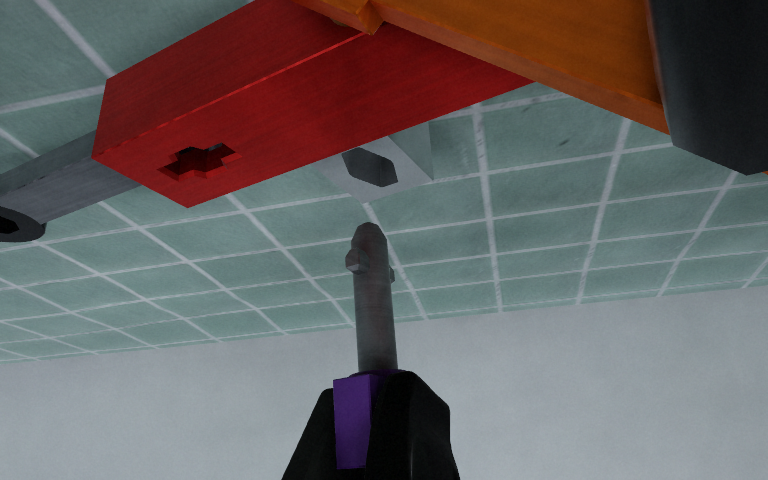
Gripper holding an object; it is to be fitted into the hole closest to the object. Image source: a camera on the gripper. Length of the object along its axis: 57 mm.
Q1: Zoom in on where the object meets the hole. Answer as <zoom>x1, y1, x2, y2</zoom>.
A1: <zoom>110, 70, 500, 460</zoom>
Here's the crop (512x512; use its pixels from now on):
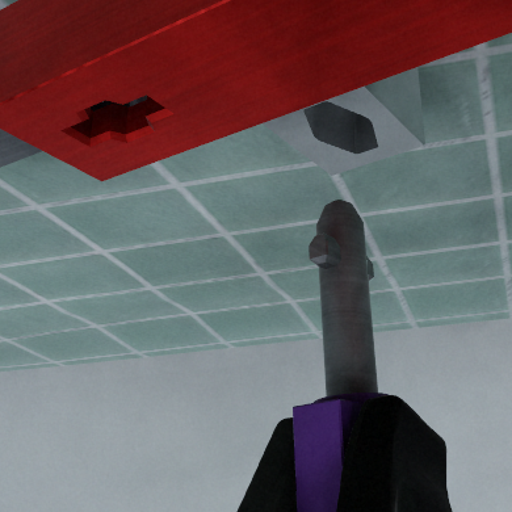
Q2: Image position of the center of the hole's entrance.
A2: (342, 129)
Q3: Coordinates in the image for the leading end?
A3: (338, 201)
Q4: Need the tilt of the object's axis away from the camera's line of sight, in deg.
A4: 66°
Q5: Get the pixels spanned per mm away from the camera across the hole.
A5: 2.7
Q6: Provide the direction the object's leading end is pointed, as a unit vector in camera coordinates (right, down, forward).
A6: [-0.08, -0.92, 0.38]
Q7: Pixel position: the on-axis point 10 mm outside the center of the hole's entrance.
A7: (344, 172)
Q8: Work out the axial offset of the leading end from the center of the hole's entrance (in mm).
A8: 17.0 mm
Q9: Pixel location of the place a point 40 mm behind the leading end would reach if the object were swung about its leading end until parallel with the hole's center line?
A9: (346, 413)
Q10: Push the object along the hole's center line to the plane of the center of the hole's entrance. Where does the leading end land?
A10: (335, 125)
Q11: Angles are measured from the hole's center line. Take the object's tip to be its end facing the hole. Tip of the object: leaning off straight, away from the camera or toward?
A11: Toward
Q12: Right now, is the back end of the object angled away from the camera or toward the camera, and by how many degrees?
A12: Away from the camera, 3 degrees
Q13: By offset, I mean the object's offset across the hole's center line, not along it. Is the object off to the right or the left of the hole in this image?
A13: The left
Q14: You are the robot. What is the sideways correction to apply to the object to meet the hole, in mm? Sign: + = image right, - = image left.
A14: +1.4 mm
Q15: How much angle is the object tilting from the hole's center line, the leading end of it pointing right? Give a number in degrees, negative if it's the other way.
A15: -2
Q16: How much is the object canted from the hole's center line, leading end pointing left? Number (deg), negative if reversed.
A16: 2
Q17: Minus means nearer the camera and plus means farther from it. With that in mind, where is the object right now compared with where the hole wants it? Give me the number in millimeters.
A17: -1.5 mm
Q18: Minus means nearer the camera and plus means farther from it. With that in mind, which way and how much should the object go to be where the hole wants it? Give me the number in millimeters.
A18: +1.5 mm
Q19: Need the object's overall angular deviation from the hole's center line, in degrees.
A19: 3°
